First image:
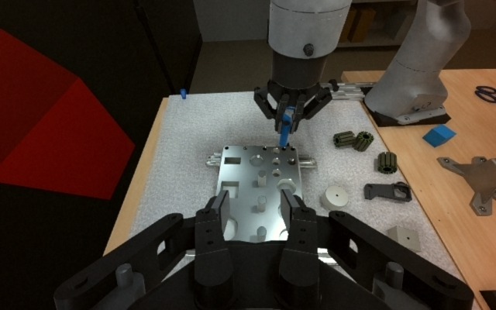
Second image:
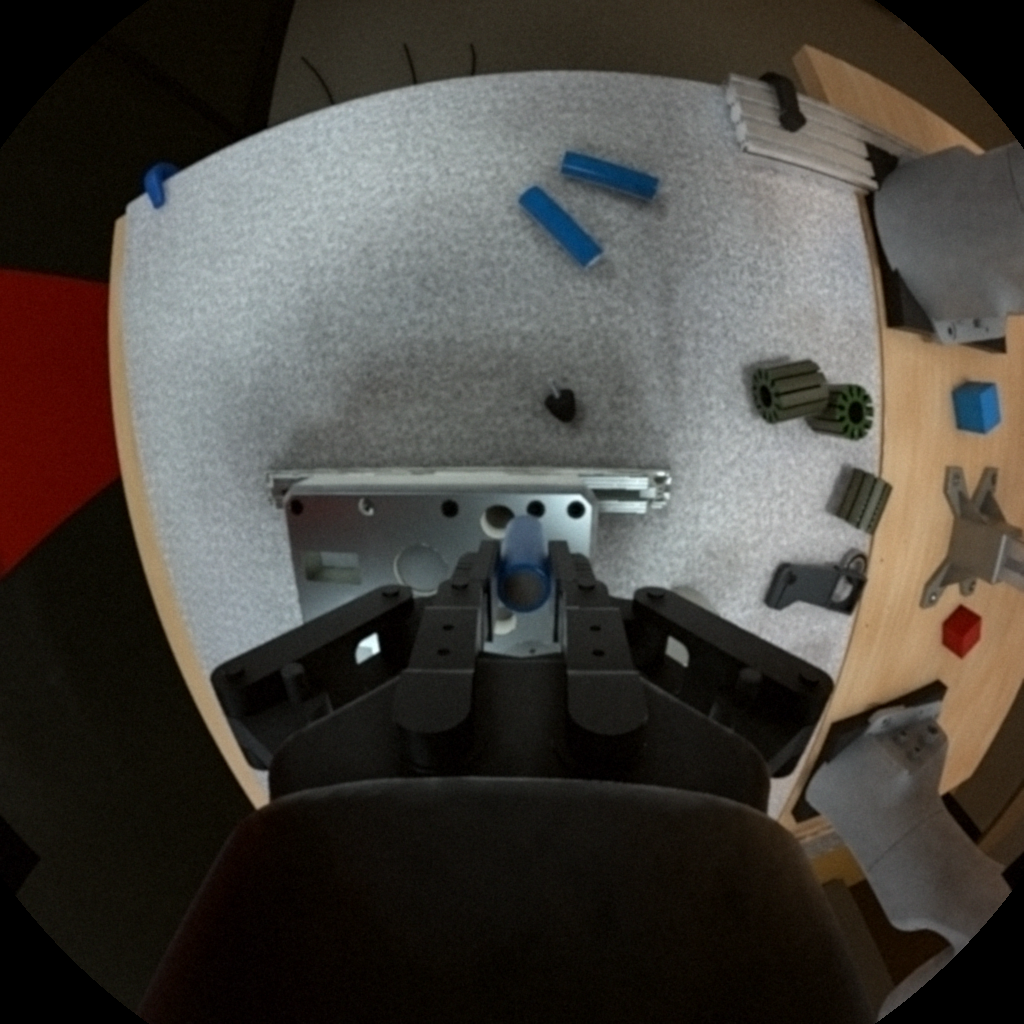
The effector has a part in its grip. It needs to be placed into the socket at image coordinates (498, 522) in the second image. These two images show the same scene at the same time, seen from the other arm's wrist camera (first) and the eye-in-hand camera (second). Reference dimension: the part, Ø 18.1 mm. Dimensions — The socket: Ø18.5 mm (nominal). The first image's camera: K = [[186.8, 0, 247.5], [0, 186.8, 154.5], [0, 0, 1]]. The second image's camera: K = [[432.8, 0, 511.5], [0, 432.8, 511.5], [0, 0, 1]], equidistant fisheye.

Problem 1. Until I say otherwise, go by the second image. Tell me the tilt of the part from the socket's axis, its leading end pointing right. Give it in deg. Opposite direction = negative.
0
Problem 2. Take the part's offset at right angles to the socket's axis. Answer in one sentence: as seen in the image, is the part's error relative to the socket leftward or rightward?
Its error is rightward.
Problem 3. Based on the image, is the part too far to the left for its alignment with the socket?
No
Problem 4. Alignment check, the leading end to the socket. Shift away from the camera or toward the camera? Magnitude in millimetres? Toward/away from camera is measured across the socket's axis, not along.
Away, 4.1 mm
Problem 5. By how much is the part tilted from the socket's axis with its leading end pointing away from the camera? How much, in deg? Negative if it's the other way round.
1
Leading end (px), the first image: (282, 143)
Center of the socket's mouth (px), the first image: (275, 151)
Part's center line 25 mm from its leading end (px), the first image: (284, 136)
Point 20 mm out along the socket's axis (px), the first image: (276, 146)
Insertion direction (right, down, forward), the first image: [0.04, 0.58, 0.81]
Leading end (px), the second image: (525, 533)
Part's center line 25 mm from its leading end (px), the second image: (524, 550)
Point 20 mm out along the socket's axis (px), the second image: (495, 533)
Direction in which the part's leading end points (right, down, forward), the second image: [0.04, -0.24, 0.97]
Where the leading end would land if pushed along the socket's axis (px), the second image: (525, 517)
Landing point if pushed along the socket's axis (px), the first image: (281, 150)
